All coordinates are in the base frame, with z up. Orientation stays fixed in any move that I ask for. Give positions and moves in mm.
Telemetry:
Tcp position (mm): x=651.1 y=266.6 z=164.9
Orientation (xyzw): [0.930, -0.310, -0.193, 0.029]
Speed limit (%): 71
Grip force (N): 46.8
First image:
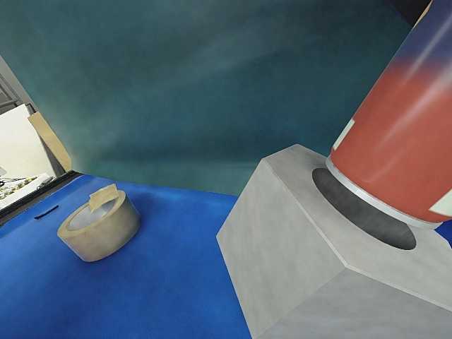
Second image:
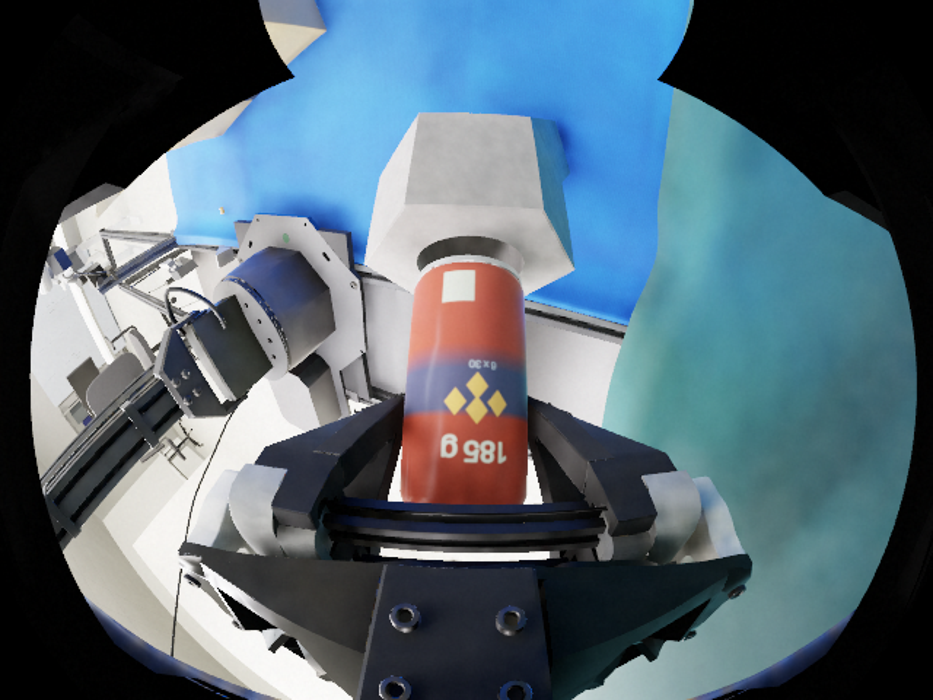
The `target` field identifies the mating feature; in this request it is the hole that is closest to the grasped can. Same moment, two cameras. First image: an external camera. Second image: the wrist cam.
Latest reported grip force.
46.8 N
